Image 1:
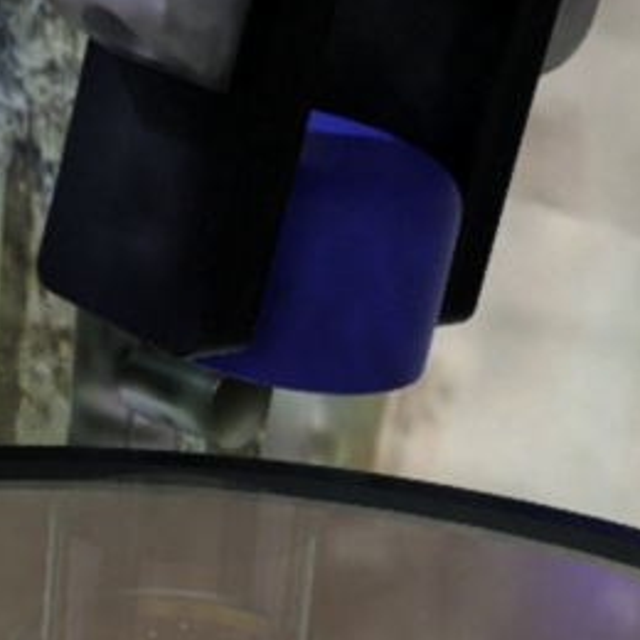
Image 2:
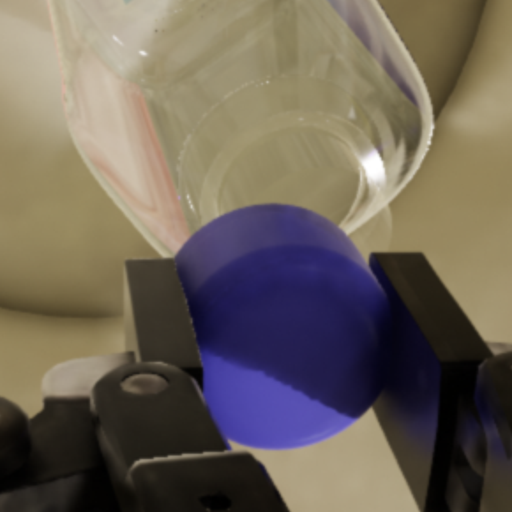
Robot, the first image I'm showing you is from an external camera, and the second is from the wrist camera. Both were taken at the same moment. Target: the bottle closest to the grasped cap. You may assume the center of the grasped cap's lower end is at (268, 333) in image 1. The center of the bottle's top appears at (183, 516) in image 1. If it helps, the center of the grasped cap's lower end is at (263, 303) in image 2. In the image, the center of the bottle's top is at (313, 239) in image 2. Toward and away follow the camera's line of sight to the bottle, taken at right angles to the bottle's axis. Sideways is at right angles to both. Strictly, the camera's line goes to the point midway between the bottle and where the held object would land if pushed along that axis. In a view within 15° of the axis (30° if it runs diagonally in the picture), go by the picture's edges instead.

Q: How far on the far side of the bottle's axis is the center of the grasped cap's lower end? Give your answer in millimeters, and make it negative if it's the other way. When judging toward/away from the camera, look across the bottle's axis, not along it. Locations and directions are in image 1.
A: 9

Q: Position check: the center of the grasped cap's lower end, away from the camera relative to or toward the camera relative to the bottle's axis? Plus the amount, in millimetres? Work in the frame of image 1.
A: away, 9 mm

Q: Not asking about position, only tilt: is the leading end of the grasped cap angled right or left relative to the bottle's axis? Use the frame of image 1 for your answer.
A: left

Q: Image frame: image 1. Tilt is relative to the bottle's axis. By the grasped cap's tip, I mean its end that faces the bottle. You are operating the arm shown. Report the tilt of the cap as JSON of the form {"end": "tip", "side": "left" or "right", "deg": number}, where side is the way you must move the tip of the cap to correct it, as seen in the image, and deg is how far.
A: {"end": "tip", "side": "right", "deg": 7.7}

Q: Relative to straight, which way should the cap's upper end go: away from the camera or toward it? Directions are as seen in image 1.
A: Its upper end should go away from the camera.

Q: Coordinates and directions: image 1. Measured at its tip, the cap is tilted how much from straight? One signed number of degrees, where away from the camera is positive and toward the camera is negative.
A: +3.5°
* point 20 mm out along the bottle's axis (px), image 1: (200, 314)
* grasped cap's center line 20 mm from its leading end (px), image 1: (314, 138)
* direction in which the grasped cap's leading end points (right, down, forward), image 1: [-0.22, 0.92, 0.32]
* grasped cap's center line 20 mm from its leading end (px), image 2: (290, 363)
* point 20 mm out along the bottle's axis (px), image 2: (347, 305)
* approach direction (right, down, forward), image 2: [-0.09, -0.56, 0.83]
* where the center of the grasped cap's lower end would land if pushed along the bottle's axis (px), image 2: (242, 250)
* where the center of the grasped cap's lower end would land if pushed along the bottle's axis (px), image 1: (254, 490)

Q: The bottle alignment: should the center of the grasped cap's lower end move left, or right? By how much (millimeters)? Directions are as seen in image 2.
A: right, 11 mm

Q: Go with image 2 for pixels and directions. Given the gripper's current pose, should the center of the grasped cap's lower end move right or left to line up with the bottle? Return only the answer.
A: right
